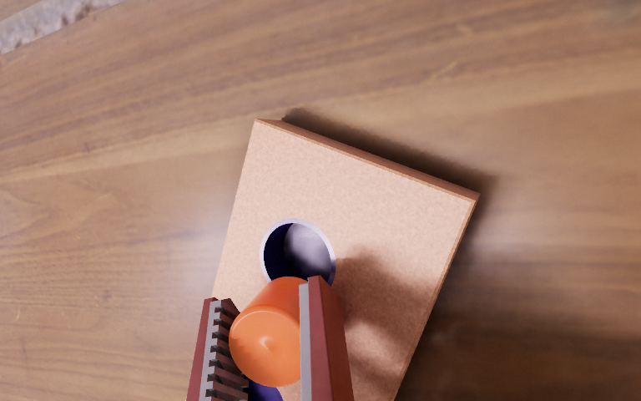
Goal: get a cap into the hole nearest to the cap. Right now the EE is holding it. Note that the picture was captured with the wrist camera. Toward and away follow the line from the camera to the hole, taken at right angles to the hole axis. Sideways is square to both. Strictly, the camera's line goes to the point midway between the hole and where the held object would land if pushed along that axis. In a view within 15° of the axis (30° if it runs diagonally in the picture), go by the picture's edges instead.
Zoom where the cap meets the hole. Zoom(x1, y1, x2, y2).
zoom(190, 151, 440, 401)
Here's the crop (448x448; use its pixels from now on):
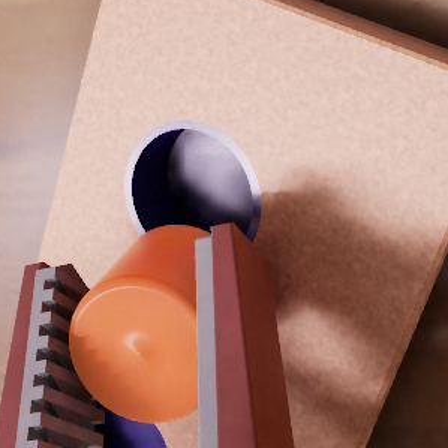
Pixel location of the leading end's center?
(183, 290)
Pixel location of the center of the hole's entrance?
(189, 196)
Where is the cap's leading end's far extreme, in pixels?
(132, 323)
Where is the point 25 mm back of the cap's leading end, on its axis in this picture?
(139, 354)
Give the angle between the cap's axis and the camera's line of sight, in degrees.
30°
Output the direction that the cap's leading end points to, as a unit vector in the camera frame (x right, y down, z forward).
[0.22, -0.17, 0.96]
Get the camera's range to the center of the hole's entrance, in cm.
15.2 cm
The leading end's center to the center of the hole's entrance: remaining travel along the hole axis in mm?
5.1 mm
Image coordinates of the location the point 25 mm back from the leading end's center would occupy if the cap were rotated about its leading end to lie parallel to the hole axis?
(110, 345)
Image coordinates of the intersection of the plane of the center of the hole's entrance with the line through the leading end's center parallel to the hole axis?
(195, 280)
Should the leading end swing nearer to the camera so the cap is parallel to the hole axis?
Yes
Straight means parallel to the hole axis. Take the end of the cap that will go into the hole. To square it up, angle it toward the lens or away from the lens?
Toward the lens
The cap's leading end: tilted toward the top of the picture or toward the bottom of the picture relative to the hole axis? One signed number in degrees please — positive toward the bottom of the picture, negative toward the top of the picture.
-9
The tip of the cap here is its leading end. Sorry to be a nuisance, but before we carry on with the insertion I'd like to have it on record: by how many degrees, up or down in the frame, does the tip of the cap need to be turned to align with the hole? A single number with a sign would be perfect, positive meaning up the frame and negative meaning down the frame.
-9°
